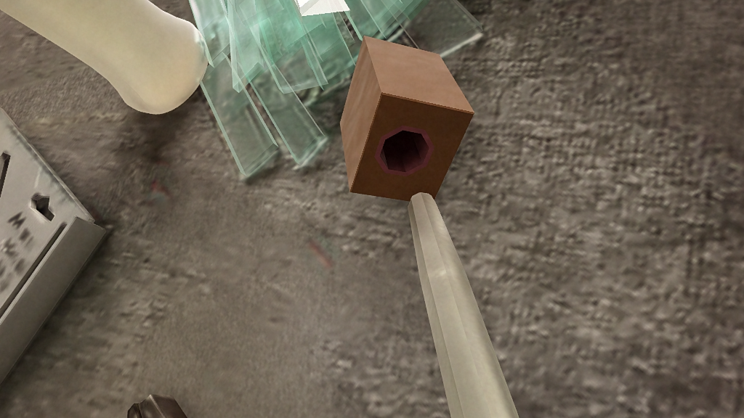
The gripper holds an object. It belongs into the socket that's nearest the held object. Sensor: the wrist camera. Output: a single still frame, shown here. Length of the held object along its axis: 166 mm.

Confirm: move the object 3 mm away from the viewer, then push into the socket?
Yes. It's already straight, so go ahead.

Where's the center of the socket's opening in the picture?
(404,152)

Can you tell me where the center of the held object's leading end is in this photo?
(420,201)

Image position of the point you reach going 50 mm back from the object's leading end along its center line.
(470,369)

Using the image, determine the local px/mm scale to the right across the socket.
3.2

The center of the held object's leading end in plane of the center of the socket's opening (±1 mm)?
no

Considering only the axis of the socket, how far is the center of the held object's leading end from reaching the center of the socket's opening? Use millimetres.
28 mm

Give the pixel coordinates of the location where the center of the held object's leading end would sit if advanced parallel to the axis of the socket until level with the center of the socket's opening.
(402,145)
